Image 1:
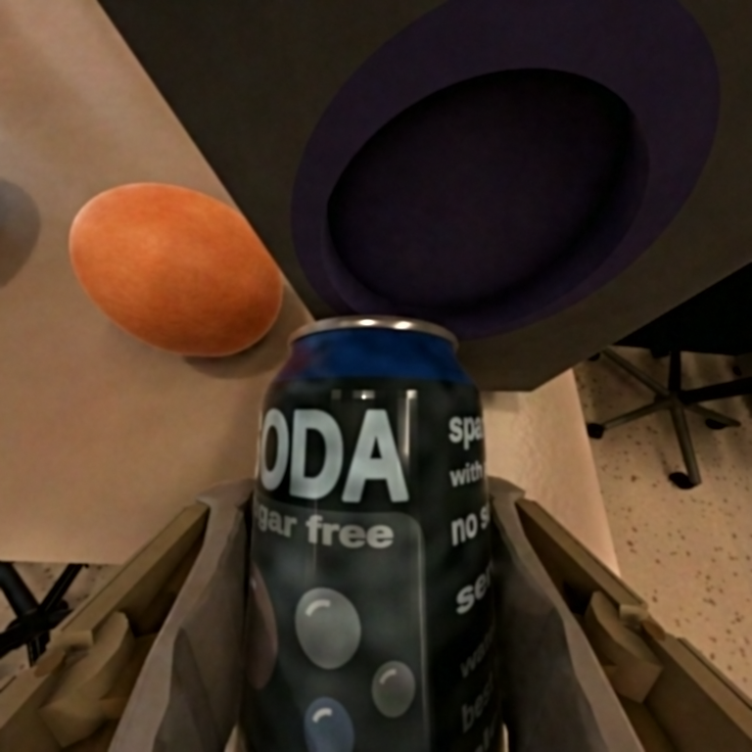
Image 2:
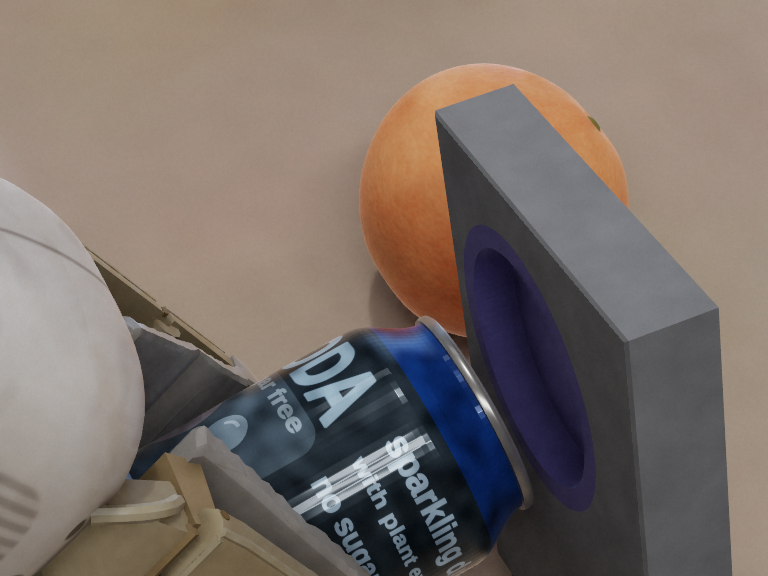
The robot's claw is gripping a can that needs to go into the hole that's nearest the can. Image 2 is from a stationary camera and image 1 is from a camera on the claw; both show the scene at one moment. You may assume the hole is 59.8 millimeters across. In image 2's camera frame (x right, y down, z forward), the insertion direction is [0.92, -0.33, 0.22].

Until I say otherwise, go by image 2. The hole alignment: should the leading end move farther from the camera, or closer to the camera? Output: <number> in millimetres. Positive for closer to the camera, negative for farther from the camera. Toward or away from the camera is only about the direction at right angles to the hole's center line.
35

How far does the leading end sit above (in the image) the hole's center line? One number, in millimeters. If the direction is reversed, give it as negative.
-5

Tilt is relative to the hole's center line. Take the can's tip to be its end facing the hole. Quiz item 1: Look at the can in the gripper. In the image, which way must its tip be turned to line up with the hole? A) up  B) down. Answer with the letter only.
B

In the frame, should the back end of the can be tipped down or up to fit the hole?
up

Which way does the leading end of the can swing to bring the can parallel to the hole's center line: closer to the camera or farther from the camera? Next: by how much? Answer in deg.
farther, 6°

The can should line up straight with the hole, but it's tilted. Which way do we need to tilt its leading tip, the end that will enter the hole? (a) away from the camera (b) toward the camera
a
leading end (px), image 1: [373, 347]
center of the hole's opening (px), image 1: [454, 270]
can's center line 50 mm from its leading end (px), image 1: [371, 505]
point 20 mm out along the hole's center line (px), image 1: [459, 350]
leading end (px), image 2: [479, 409]
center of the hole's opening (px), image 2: [526, 368]
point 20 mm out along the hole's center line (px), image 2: [449, 397]
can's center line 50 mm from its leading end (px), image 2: [304, 507]
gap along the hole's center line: 5 mm
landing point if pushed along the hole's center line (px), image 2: [499, 402]
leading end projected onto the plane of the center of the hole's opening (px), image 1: [374, 332]
